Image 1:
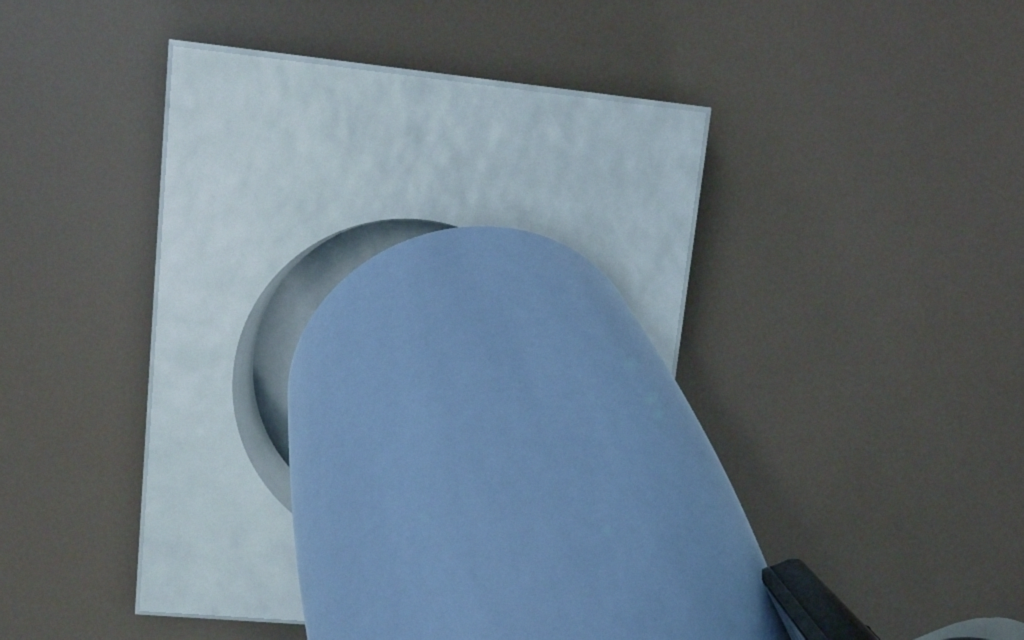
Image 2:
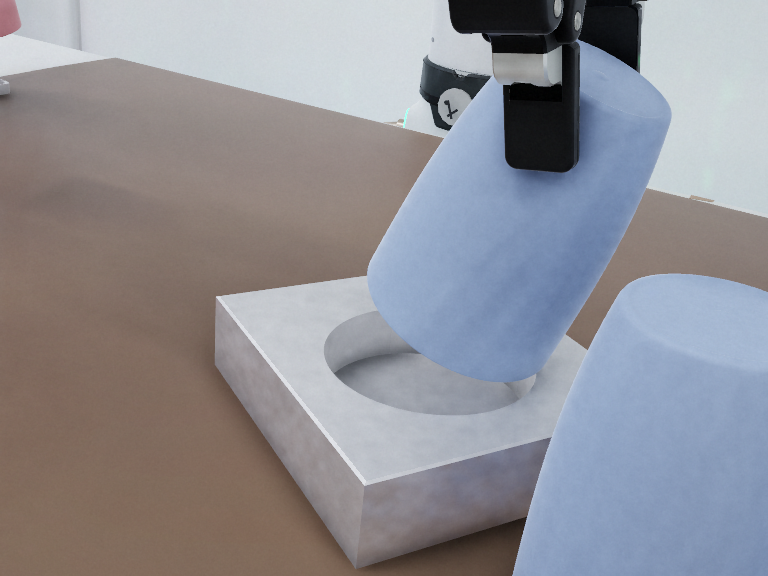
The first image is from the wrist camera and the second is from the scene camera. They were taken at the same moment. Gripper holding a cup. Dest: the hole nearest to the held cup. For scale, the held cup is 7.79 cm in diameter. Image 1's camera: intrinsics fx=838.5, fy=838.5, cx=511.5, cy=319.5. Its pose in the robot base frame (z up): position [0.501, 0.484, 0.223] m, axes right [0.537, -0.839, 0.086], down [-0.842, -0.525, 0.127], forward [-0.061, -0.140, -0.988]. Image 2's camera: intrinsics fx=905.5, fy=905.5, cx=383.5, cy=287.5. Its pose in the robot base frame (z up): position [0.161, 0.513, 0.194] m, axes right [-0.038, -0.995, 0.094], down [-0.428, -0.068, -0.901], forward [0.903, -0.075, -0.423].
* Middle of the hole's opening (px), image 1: (407, 390)
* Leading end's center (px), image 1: (470, 390)
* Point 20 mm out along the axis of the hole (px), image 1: (403, 410)
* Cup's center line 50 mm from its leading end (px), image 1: (520, 547)
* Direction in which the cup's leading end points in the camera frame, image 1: [-0.21, -0.45, 0.87]
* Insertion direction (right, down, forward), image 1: [-0.09, -0.13, 0.99]
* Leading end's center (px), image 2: (459, 307)
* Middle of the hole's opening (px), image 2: (430, 356)
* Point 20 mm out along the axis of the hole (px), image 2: (436, 309)
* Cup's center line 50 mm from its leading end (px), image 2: (520, 207)
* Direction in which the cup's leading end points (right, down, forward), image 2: [-0.39, 0.73, 0.57]
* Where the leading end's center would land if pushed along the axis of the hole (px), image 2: (454, 344)
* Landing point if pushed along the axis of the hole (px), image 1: (468, 376)
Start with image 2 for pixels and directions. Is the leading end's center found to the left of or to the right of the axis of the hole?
Right
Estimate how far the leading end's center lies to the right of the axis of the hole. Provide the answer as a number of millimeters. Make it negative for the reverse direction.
8.7
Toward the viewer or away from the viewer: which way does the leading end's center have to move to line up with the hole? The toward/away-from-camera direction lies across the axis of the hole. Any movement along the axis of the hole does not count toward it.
Toward
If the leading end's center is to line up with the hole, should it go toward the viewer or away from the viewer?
Toward
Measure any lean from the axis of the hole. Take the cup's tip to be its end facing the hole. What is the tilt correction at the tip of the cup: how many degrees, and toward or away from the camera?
10° toward the camera
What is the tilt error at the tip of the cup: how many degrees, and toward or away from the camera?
10° away from the camera
